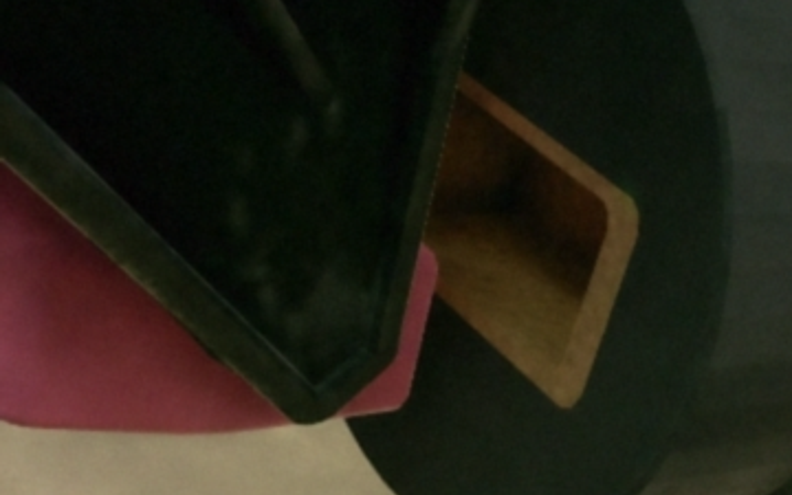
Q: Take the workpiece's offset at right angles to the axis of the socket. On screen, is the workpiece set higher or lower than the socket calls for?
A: lower

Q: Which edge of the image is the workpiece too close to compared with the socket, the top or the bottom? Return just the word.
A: bottom

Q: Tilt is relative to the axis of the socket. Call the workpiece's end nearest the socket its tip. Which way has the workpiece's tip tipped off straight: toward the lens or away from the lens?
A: Toward the lens, by 1.7°.

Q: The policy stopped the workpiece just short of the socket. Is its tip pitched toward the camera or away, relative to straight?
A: Its tip is pitched toward the camera.

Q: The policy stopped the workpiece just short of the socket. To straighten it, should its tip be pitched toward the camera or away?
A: Its tip should be pitched away from the camera.

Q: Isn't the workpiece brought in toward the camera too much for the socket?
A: No

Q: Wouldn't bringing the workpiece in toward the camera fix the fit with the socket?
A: Yes

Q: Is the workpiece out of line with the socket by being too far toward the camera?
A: No

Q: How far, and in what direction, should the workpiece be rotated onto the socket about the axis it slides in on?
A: 1.7 degrees clockwise

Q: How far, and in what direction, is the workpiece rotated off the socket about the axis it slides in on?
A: 1.7 degrees counterclockwise

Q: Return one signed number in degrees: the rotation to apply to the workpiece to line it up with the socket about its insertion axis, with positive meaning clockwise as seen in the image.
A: 1.7

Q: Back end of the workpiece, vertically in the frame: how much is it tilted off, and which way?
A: 1.9°, down
